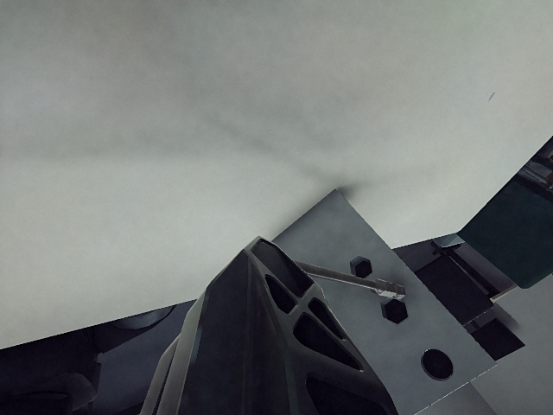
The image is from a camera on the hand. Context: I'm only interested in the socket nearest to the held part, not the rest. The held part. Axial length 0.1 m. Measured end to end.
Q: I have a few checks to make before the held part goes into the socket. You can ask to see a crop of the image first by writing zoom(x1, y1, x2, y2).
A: zoom(360, 240, 460, 340)
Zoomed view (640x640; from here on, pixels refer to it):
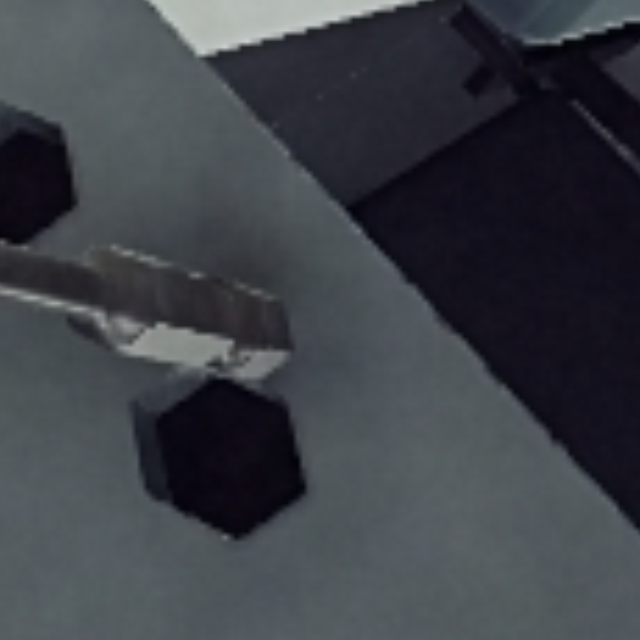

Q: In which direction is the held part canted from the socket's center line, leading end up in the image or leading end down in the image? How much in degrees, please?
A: up, 2°

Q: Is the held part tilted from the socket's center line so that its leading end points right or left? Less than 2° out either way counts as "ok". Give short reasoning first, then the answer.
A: Leading end at [252, 332]
30 mm back along its center line: [76, 289]
If it were straight, that would be at [183, 256]
The difference has a component of 114.6 px left
At about 16.25 px/mm, that's 114.6 / 16.25 = 7.1 mm
Its rear end leans asin(7.1 / 30) = 14° that way, so its leading end points right
Answer: right

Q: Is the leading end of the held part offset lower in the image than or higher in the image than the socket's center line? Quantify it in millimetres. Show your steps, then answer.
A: Leading end at [252, 332], socket at [214, 445]
Gap along the axis ≈ 3.0 mm
Pushed straight in, it lands at [257, 338]
Its miss has a component of 104.4 px up in the image
Scale that way ≈ 13.77 px/mm
Offset = 104.4 / 13.77 = 7.6 mm
Answer: higher, 7.6 mm

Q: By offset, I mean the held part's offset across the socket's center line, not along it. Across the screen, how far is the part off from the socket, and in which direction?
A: 4.7 mm to the right
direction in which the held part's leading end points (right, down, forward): [0.69, 0.31, 0.65]
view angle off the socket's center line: 10°
